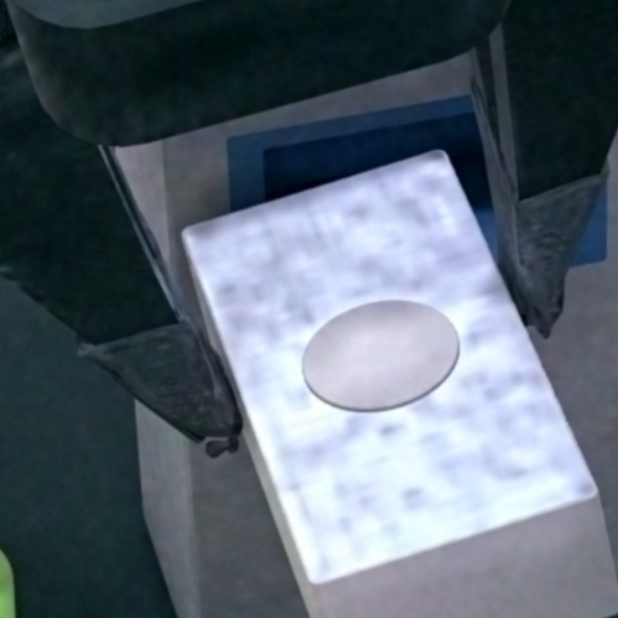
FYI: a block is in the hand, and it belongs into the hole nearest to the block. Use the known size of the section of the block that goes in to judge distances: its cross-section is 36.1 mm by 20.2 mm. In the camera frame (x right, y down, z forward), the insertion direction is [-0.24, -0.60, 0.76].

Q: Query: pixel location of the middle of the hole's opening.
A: (420, 200)

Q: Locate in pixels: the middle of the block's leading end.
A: (325, 245)

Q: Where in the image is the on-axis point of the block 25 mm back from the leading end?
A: (373, 361)

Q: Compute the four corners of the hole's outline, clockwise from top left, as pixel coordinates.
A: (262, 149), (573, 94), (573, 249), (270, 305)

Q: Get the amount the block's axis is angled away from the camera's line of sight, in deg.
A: 40

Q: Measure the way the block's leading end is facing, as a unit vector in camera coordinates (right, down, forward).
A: [-0.24, -0.60, 0.76]

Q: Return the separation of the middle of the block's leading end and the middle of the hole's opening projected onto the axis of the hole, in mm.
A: 5.4

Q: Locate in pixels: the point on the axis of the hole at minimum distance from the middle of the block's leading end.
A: (431, 224)

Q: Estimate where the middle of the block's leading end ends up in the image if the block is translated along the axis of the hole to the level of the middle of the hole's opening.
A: (315, 220)

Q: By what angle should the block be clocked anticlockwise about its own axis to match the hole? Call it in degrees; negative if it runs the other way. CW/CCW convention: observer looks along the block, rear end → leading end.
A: -9

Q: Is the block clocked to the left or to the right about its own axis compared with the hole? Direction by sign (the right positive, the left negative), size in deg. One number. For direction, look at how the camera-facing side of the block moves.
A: -9

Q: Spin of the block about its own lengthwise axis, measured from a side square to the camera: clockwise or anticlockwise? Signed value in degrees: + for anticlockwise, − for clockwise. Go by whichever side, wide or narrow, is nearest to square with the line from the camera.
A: -6

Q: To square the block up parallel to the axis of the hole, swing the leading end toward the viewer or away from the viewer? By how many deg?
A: 0°

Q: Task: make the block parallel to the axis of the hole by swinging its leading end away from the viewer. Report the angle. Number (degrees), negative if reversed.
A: 0

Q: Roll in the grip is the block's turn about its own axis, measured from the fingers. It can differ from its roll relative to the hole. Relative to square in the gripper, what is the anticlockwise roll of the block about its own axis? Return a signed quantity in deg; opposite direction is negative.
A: -2
